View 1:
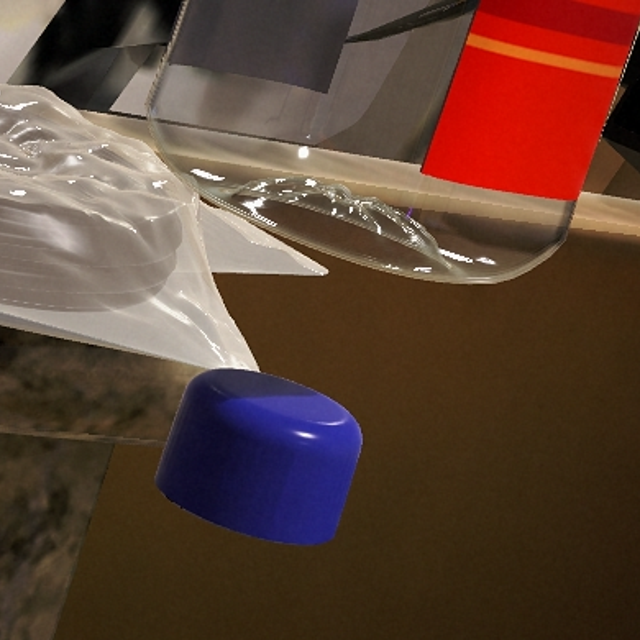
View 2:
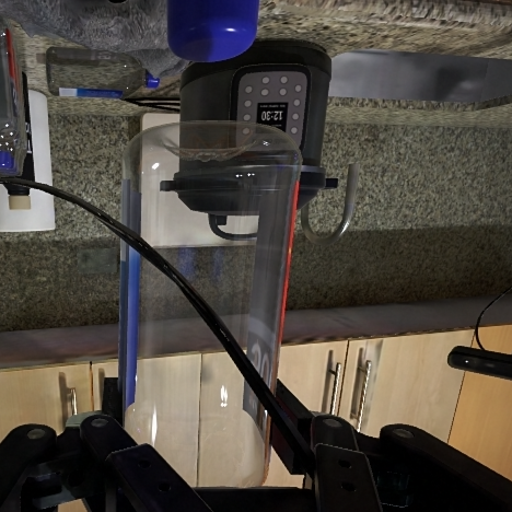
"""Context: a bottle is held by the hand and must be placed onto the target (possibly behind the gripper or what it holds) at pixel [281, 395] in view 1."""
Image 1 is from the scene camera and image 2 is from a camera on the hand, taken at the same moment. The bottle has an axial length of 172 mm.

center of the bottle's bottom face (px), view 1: (335, 235)
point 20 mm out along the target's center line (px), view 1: (317, 282)
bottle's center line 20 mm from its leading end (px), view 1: (374, 119)
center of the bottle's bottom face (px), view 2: (207, 137)
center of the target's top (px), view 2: (210, 51)
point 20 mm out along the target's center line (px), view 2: (208, 113)
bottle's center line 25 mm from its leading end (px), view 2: (203, 207)
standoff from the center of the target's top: 28 mm
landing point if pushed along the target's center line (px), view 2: (210, 50)
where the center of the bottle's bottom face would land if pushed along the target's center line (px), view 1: (283, 394)
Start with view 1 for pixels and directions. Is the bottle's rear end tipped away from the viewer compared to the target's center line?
yes
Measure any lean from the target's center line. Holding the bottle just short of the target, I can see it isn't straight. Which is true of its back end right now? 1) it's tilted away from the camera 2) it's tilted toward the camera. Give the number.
1
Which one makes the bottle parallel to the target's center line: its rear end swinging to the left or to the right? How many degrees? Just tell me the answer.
1° left
